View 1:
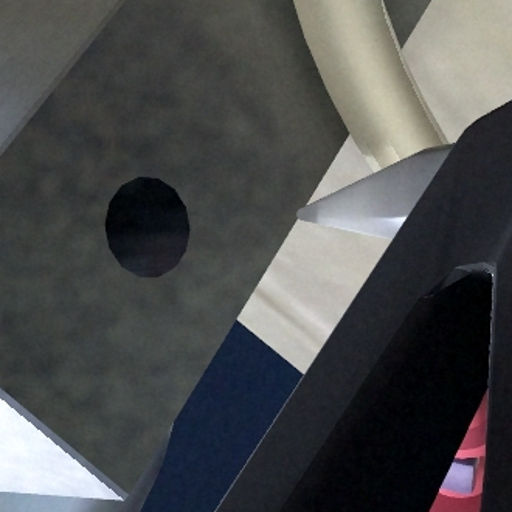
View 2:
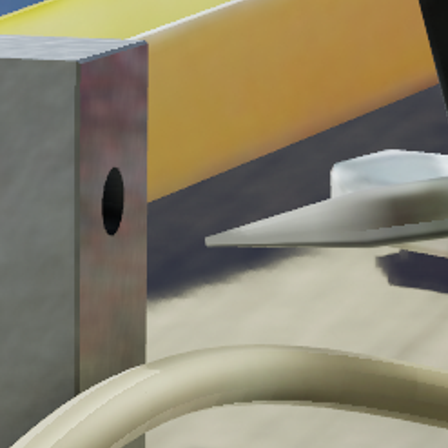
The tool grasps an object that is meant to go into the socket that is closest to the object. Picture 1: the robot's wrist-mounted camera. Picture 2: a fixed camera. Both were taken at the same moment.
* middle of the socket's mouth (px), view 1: [148, 227]
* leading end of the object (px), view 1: [302, 214]
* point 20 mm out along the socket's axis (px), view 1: [310, 209]
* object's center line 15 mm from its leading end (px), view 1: [399, 202]
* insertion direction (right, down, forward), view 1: [-0.80, 0.09, 0.59]
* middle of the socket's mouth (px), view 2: [113, 201]
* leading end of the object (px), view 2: [205, 241]
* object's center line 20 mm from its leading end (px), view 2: [367, 218]
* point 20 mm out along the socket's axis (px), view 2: [267, 210]
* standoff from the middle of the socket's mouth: 13.3 mm
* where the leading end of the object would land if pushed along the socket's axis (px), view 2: [103, 235]
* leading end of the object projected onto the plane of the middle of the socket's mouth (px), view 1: [198, 225]
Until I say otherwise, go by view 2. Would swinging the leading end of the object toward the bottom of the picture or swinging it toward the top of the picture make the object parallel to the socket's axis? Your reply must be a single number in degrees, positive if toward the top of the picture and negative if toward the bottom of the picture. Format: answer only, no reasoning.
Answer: 12
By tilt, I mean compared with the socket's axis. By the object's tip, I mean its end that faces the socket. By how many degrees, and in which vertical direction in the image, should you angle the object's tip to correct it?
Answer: 12° up
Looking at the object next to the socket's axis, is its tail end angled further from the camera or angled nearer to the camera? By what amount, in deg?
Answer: further, 8°
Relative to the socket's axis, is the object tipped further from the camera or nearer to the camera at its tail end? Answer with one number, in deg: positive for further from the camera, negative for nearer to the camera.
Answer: 8
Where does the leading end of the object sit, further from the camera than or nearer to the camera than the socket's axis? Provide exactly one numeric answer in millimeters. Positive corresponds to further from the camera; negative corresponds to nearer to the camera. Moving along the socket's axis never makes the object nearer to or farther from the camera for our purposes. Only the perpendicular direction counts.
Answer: -3.2
